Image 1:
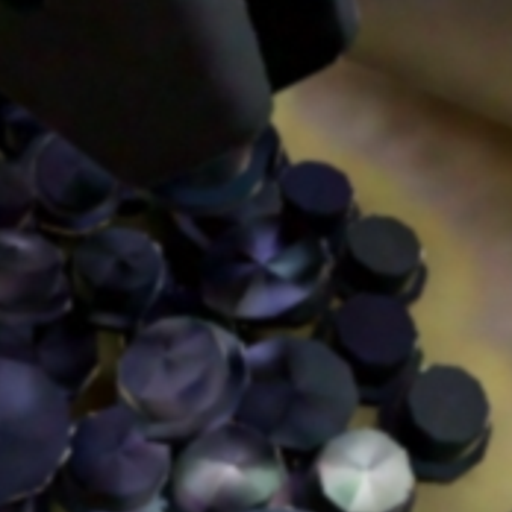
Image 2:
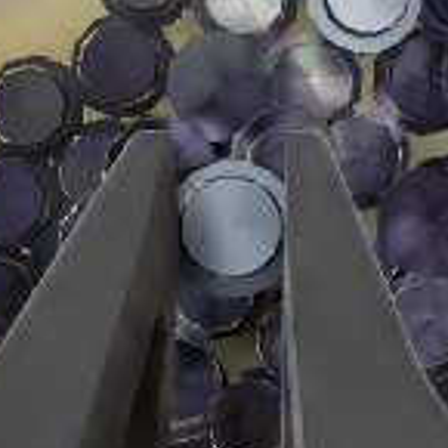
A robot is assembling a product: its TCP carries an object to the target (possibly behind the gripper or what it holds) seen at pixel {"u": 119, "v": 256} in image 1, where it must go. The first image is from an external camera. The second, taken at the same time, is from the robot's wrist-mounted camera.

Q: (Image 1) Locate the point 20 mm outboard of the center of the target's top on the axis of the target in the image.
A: (128, 108)
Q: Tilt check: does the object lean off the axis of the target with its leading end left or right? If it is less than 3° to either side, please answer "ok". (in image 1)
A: left
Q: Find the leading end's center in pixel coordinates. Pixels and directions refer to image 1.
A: (187, 153)
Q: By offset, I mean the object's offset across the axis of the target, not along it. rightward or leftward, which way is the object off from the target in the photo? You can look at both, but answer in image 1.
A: rightward
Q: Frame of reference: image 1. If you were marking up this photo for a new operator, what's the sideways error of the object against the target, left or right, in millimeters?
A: Right, 5.4 mm
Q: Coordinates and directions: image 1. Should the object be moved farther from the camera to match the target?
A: Yes
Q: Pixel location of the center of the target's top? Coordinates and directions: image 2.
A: (212, 291)
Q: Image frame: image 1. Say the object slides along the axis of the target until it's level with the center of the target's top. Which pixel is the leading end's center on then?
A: (162, 318)
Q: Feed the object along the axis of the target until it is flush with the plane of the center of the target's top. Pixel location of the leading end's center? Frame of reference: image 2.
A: (239, 216)
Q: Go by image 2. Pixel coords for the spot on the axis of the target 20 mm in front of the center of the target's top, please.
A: (201, 317)
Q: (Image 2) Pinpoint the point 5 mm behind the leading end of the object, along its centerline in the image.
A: (231, 226)
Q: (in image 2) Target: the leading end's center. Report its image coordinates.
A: (232, 229)
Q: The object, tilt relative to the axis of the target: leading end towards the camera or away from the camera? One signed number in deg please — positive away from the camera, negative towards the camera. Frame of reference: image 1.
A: 4
